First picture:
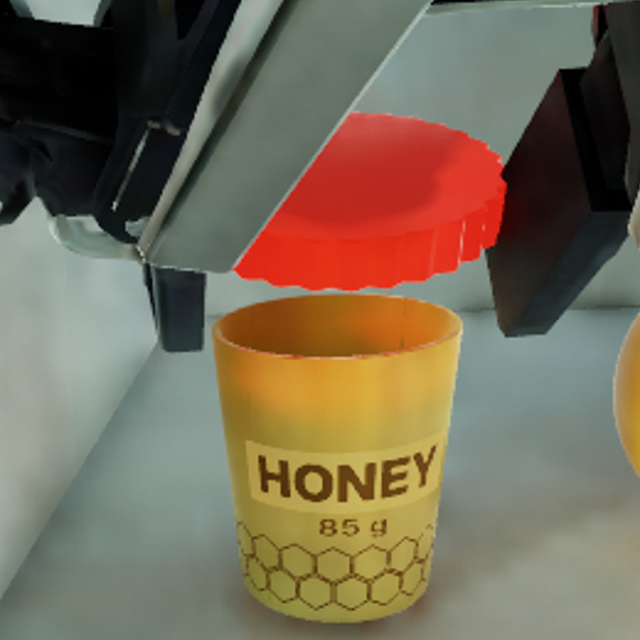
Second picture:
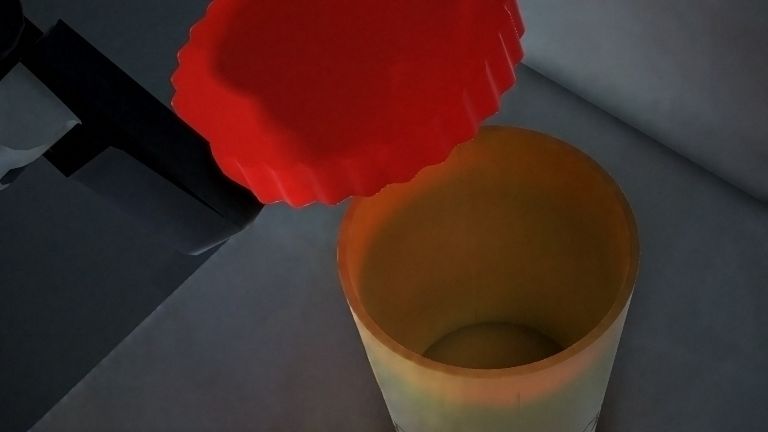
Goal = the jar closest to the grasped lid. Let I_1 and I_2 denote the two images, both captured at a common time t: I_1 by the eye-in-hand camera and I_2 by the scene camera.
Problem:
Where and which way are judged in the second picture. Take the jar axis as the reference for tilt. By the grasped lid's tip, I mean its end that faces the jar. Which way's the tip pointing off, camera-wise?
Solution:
Toward the camera.
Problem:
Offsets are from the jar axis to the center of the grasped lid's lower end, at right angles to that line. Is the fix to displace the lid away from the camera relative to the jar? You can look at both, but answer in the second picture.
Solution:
No
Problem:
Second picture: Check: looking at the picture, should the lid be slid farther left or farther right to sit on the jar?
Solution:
Farther right
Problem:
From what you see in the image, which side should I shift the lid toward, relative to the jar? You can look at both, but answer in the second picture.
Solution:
The right
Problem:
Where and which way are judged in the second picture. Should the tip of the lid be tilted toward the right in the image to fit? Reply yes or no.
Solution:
no
